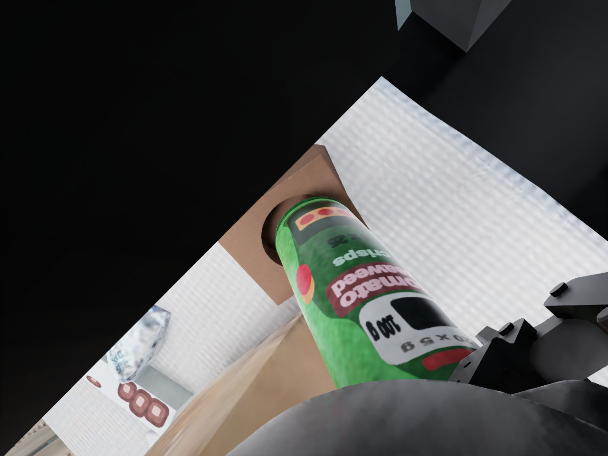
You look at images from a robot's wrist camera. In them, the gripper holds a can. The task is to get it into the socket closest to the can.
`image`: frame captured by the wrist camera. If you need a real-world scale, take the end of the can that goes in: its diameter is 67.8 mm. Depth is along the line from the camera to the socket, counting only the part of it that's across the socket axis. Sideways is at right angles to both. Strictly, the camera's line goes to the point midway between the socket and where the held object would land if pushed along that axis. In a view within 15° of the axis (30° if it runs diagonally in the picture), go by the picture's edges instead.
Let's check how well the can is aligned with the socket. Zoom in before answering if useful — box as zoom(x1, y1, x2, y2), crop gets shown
zoom(160, 126, 490, 456)
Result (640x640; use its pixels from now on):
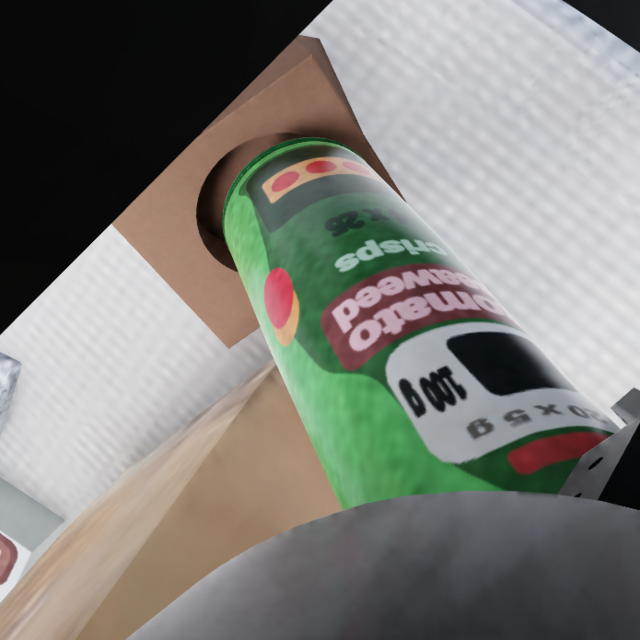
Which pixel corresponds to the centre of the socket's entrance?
(275, 207)
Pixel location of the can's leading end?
(300, 211)
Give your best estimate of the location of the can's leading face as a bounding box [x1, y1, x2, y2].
[222, 136, 375, 279]
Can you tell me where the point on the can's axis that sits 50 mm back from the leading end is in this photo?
(339, 271)
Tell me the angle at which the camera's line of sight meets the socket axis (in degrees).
29°
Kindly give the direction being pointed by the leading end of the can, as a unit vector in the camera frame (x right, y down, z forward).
[-0.25, -0.41, 0.88]
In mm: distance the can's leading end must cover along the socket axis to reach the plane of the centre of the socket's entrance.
13 mm
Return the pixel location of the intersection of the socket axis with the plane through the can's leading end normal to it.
(283, 221)
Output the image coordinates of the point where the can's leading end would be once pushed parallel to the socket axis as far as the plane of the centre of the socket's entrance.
(292, 197)
